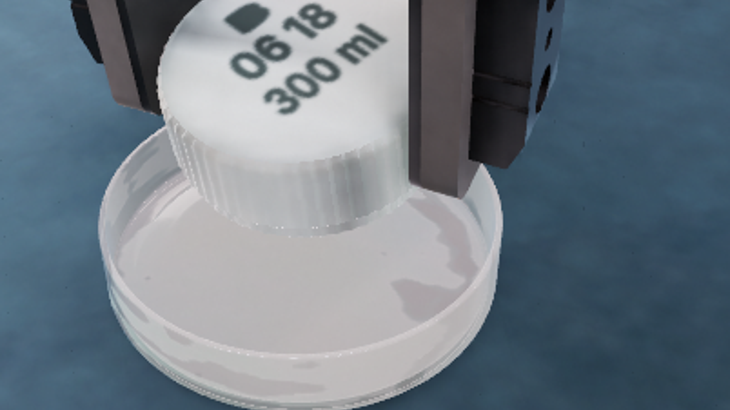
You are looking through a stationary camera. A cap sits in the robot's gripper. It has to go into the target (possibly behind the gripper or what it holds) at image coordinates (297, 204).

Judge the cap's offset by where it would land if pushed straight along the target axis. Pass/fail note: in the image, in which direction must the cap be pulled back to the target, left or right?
Left

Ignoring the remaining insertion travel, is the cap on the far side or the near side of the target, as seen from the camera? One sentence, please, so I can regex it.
It is on the far side.

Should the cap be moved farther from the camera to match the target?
No

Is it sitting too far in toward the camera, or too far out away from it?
Too far out away from it

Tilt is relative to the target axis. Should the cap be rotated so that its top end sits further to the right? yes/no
yes

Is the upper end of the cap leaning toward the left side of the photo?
Yes

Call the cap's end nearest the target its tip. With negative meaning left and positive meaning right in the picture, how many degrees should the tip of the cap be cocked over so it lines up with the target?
-6°

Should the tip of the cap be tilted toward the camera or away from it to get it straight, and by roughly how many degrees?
Toward the camera, 11°

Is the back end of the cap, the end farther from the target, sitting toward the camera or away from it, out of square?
Toward the camera

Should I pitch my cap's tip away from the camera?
No.
